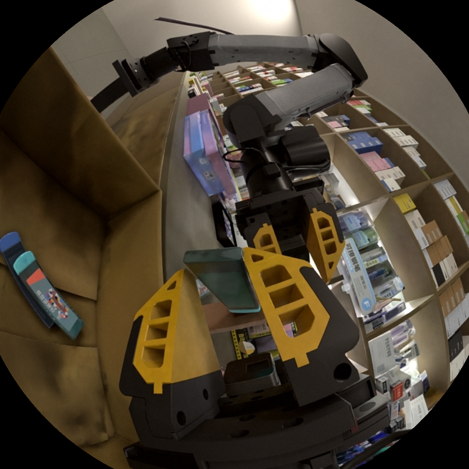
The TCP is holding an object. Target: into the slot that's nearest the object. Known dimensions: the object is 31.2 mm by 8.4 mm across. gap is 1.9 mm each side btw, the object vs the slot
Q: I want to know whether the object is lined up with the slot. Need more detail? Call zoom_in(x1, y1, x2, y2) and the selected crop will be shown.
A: zoom_in(180, 230, 300, 350)
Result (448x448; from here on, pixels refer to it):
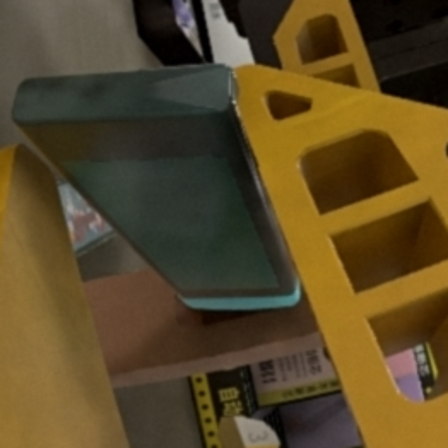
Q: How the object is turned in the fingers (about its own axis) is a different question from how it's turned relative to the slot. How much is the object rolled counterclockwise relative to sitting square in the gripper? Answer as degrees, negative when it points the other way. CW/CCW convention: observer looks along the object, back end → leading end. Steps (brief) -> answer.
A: Across its leading end, its midline runs from [208, 296] to [281, 294]
Square in the fingers, that would run from [209, 306] to [280, 285]
So it's rolled about 16° clockwise
Final answer: -16
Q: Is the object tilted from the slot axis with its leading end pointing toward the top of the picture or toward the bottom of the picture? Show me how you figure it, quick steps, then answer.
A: Leading end at [244, 296]
50 mm back along its center line: [210, 242]
If it were straight, that would be at [187, 258]
The difference has a component of 14.3 px toward the top of the picture
At about 4.56 px/mm, that's 14.3 / 4.56 = 3.1 mm
Its back end leans asin(3.1 / 50) = 4° that way, so its leading end points toward the bottom of the picture
Final answer: Down
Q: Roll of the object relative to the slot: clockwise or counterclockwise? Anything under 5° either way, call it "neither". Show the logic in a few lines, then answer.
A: Across its leading end, its midline runs from [208, 296] to [281, 294]
Matched to the slot, that would run from [208, 303] to [281, 288]
So it's rolled about 11° clockwise
Final answer: Clockwise
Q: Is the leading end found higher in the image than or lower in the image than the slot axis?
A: Lower
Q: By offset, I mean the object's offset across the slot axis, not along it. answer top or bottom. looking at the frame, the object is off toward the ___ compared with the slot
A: bottom
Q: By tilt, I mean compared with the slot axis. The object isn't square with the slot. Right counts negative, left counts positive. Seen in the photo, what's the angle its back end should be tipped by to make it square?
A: 6°
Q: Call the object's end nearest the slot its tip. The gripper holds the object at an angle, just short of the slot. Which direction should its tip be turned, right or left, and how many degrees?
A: Right, 6 degrees
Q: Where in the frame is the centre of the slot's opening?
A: [231, 299]
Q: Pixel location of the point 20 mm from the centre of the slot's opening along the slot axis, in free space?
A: [211, 287]
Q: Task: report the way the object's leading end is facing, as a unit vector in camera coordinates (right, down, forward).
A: [0.20, 0.59, 0.78]
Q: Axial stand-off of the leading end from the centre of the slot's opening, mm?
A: 9.0 mm
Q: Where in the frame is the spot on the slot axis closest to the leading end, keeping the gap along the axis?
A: [222, 294]
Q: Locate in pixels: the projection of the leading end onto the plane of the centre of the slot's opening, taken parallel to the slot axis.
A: [252, 300]
